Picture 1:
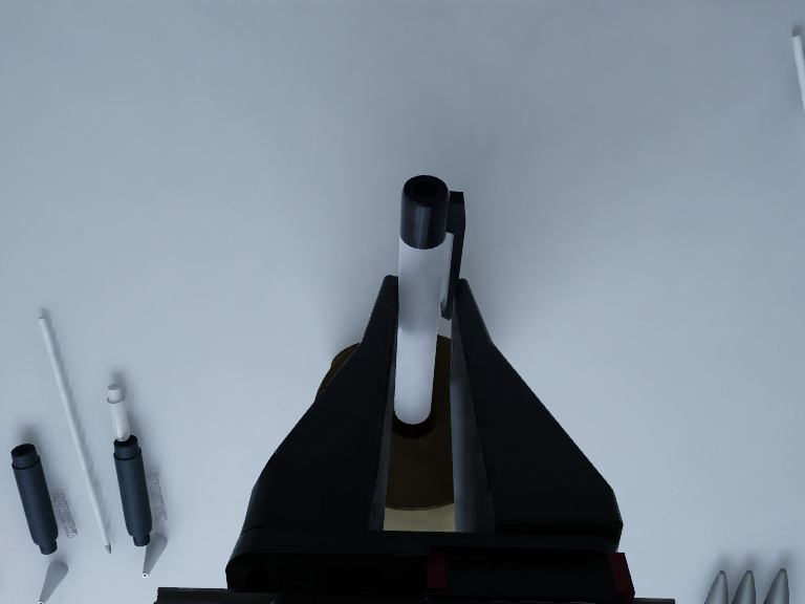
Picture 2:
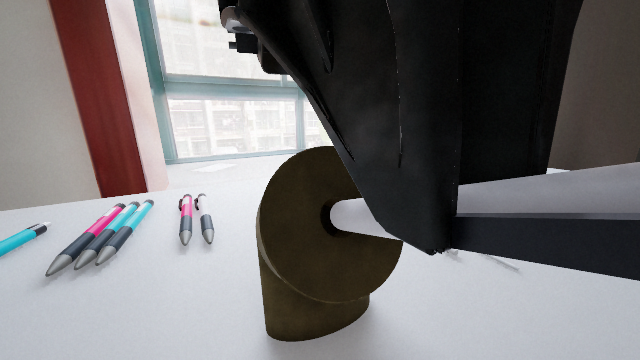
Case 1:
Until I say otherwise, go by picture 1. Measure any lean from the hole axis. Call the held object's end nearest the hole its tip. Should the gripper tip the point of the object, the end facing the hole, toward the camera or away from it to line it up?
Away from it
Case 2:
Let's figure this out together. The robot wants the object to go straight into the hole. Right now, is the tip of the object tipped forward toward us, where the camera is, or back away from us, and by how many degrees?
Forward toward us, 8 degrees.
